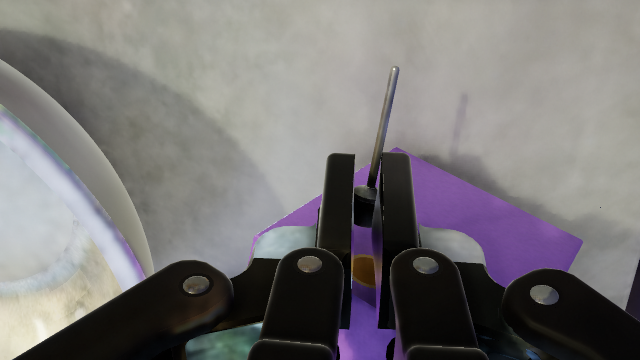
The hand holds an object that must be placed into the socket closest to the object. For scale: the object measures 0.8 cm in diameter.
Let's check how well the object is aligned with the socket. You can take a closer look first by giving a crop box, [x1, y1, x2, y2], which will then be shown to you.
[210, 90, 480, 360]
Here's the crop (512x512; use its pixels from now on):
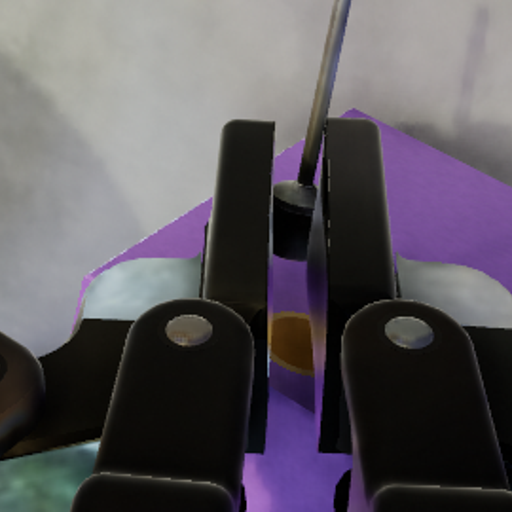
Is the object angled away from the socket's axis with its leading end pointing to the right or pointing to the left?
right
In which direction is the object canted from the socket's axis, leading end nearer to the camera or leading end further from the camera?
nearer
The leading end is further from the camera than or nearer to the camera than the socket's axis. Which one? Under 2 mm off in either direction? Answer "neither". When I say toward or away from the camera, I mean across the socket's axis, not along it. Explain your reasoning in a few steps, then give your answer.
Leading end at (290, 250), socket at (303, 343)
Gap along the axis ≈ 10.4 mm
Pushed straight in, it lands at (270, 314)
Its miss has a component of 16.4 px further from the camera
Scale that way ≈ 4.55 px/mm
Offset = 16.4 / 4.55 = 3.6 mm
Answer: further
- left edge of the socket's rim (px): (265, 329)
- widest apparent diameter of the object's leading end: 56 px
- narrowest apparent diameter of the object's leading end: 23 px
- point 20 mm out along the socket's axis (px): (348, 216)
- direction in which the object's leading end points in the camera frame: [-0.16, 0.92, 0.36]
